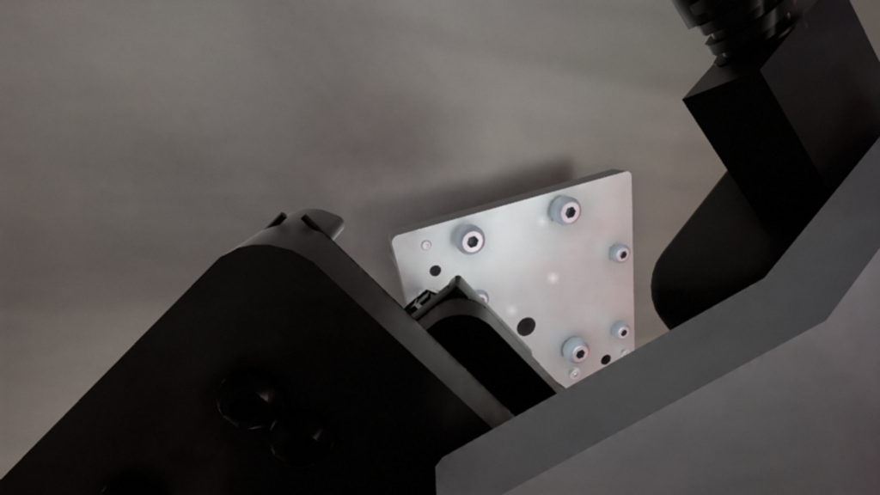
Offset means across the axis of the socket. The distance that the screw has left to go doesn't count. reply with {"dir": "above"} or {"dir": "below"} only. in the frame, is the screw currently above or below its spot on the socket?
{"dir": "below"}

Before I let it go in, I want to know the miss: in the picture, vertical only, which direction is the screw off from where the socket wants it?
Down

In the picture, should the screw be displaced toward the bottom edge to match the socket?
No

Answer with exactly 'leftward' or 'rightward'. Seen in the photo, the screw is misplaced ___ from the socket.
leftward

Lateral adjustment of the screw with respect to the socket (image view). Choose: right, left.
Right

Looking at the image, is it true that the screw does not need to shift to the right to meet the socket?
No
